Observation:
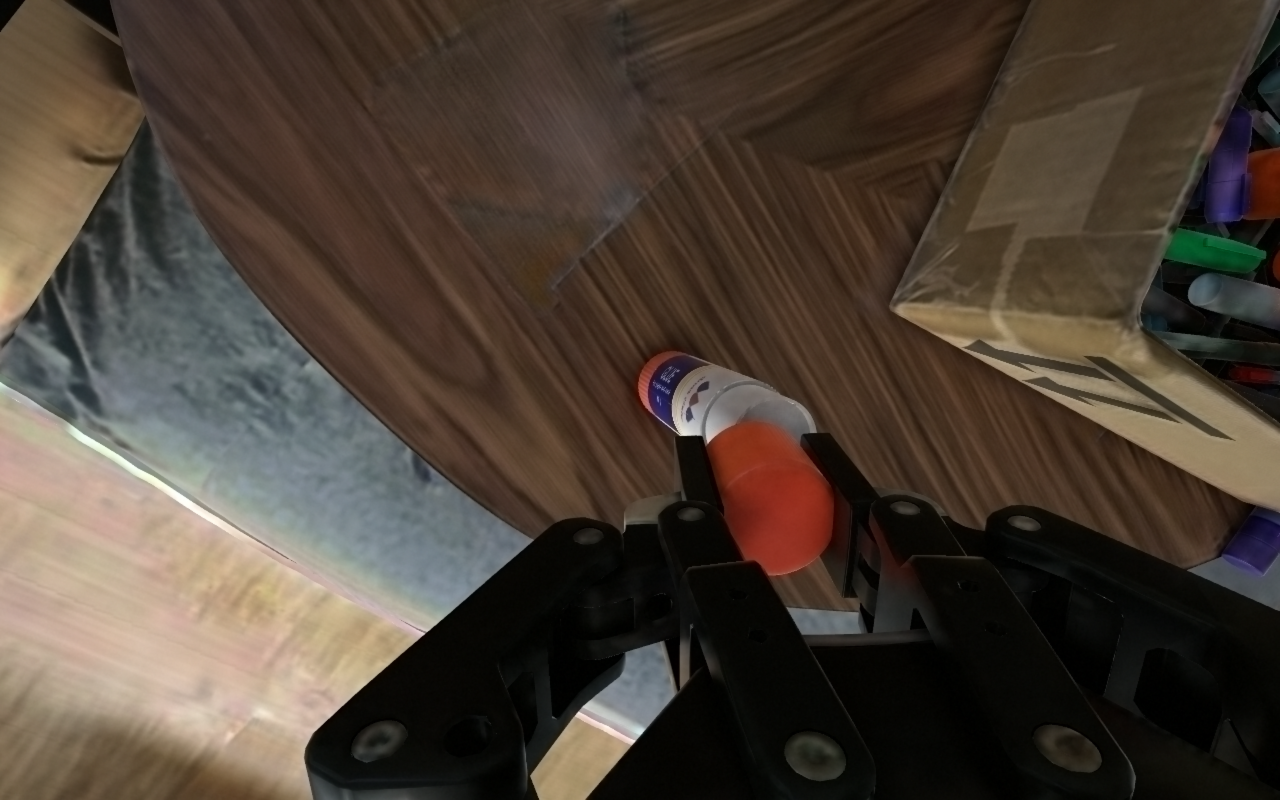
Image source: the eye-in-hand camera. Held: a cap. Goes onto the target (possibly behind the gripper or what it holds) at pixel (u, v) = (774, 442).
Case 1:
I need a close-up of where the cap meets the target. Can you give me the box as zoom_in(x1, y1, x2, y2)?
zoom_in(620, 330, 860, 570)
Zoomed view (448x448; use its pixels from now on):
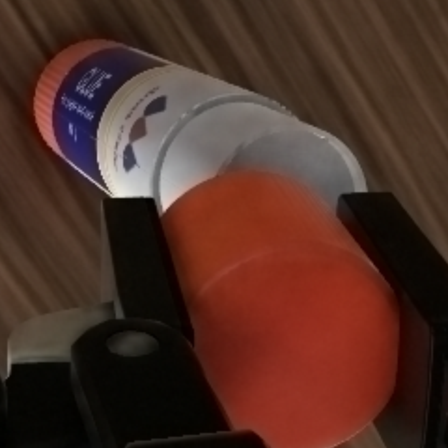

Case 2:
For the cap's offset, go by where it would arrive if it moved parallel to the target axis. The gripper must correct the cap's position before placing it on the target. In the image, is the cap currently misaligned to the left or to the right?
To the left

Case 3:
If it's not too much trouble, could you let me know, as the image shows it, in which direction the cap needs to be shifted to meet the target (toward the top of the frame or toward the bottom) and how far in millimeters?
Toward the top of the frame, 5.5 mm

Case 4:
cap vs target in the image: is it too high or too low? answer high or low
low

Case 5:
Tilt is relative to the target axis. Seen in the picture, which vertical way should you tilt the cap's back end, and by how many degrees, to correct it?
Up, 6.1°

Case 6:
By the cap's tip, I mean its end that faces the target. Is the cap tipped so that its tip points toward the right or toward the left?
Its tip points toward the right.

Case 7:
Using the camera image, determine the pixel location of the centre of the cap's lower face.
[244, 268]

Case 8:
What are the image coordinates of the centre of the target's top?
[287, 210]

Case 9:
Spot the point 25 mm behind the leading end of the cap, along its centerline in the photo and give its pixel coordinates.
[290, 354]

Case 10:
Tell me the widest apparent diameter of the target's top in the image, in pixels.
176 px

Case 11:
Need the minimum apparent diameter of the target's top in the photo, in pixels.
158 px

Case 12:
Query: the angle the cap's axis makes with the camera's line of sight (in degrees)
25.2°

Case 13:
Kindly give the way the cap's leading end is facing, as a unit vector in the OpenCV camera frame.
[-0.05, -0.28, 0.96]

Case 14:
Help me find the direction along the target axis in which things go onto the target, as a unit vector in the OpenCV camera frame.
[-0.22, -0.17, 0.96]

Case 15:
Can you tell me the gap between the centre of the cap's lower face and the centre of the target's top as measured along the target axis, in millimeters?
7.5 mm

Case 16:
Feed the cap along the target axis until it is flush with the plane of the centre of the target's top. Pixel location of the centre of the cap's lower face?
[223, 253]

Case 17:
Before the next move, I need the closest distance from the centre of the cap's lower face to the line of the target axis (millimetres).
10.6 mm
